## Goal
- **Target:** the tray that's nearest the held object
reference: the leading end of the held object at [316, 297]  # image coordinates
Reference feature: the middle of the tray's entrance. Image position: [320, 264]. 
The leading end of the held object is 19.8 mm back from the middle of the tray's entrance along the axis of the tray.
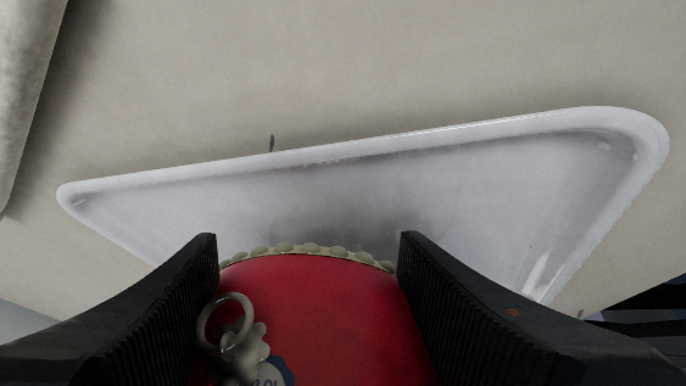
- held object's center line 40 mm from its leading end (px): [309, 380]
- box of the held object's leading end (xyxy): [226, 242, 412, 334]
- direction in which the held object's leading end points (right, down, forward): [0.12, -0.66, 0.74]
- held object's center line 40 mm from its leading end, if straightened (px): [309, 382]
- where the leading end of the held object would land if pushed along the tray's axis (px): [318, 263]
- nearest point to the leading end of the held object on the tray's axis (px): [317, 297]
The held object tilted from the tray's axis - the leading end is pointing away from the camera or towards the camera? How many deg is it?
away, 9 deg
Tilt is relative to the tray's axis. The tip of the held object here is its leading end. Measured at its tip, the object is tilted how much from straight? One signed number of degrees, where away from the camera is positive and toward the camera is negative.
+9°
